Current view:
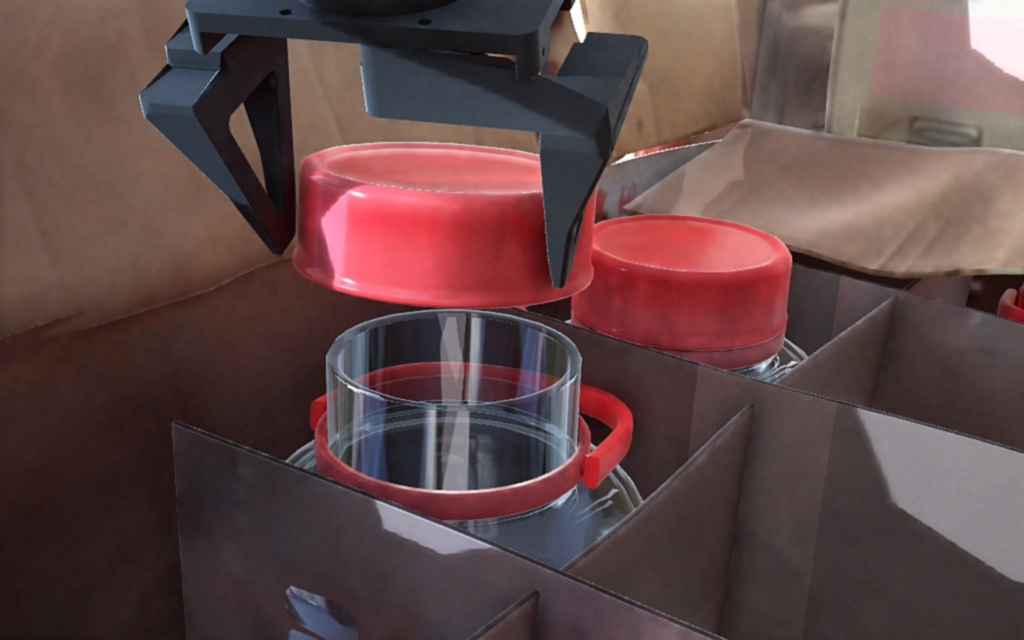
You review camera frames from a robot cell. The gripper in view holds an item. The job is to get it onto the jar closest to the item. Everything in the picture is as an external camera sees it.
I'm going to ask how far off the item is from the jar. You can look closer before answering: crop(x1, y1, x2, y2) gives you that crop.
crop(160, 100, 700, 640)
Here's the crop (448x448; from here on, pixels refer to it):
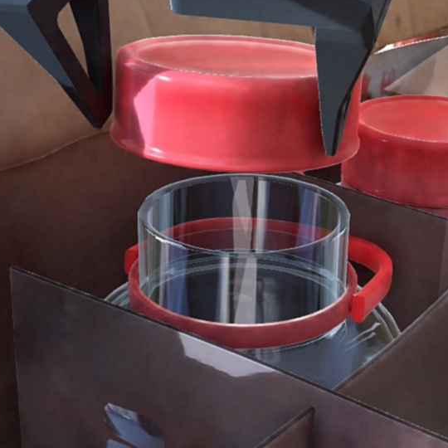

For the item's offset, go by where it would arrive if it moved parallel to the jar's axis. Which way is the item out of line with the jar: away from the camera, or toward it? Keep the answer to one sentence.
It is out of line toward the camera.

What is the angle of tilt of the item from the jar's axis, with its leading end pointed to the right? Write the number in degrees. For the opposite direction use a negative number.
-2

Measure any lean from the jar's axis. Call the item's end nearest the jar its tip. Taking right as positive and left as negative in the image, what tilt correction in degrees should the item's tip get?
2°

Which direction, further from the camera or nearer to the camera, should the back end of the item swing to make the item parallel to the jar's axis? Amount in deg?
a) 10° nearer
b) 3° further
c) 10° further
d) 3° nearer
d

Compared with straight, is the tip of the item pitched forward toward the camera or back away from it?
The tip is pitched forward toward the camera.

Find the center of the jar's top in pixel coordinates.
(244, 209)

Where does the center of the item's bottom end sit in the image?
(235, 136)

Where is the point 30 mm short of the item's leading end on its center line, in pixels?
(239, 70)

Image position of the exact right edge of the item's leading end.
(358, 143)

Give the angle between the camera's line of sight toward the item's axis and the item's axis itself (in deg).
75°

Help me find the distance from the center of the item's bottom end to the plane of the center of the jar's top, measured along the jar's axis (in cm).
3.85 cm

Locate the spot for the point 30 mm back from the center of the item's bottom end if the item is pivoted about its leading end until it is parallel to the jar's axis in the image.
(236, 70)

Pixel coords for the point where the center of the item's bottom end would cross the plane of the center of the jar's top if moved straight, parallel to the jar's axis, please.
(234, 217)
